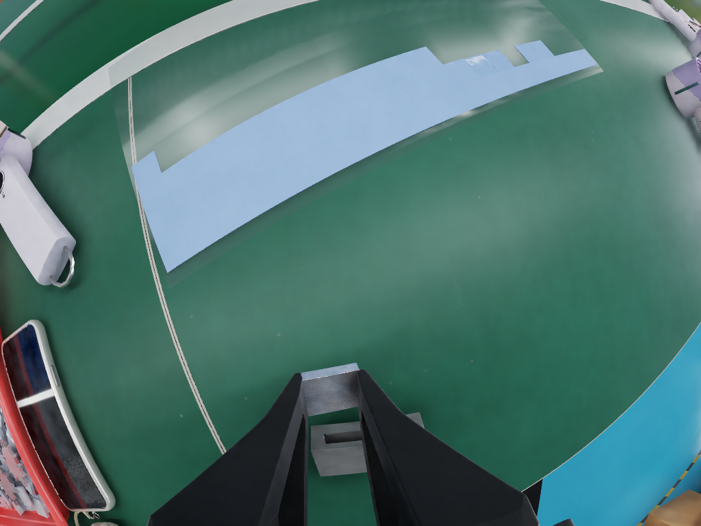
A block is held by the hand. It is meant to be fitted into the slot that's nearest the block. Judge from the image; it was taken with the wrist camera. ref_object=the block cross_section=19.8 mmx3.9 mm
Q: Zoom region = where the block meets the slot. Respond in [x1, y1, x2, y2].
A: [250, 300, 420, 470]
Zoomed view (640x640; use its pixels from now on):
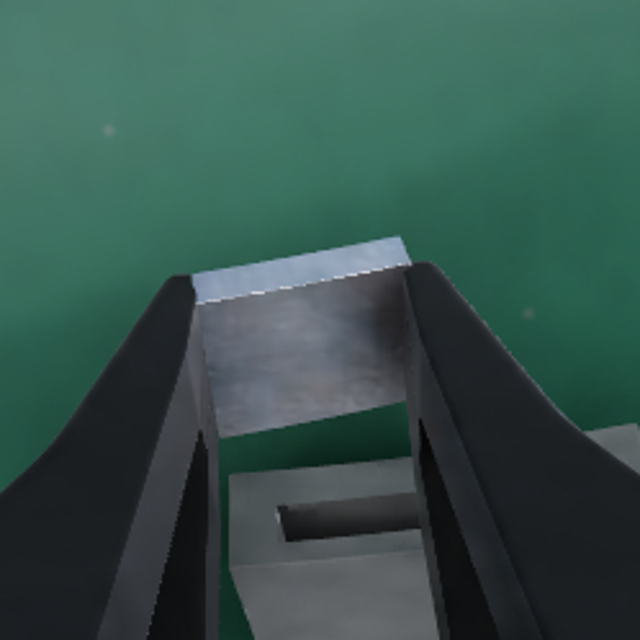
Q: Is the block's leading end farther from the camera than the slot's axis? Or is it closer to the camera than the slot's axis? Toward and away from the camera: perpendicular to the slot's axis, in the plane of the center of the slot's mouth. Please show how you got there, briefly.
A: Leading end at x=312, y=406, slot at x=363, y=516
Gap along the axis ≈ 31.6 mm
Pushed straight in, it lands at x=343, y=557
Its miss has a component of 37.7 px closer to the camera
Scale that way ≈ 6.73 px/mm
Offset = 37.7 / 6.73 = 5.6 mm
Final answer: Closer
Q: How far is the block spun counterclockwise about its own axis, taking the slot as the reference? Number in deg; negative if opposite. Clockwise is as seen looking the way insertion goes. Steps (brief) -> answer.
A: Across its leading end, its midline runs from x=216, y=424 to x=407, y=386
Matched to the slot, that would run from x=214, y=410 to x=410, y=399
So it's rolled about 11° counterclockwise
Final answer: 11
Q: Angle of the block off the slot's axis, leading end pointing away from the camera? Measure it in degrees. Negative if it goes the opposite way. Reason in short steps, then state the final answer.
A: If it were straight, the block would be seen about 38° from end-on
It's seen about 39° from end-on
Its tail end leans 39 - 38 = 1° farther from the camera, so its leading end points closer to the camera
Final answer: -1
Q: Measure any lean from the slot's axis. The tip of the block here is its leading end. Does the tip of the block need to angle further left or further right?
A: Further right
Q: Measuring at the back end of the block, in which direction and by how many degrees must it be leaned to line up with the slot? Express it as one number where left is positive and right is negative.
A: +4°
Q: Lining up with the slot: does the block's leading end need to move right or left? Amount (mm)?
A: 3.4 mm right
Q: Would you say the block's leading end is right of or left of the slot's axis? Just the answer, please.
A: Left
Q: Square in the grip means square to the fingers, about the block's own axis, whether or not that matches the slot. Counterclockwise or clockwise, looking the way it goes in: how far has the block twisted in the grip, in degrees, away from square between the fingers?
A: counterclockwise, 10 degrees
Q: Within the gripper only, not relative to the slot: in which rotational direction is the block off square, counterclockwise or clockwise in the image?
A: Counterclockwise
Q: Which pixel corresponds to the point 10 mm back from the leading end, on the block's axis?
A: x=306, y=341
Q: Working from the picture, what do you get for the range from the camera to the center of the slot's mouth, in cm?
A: 15.2 cm
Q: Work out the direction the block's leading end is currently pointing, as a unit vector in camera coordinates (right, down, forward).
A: [0.02, 0.91, 0.42]
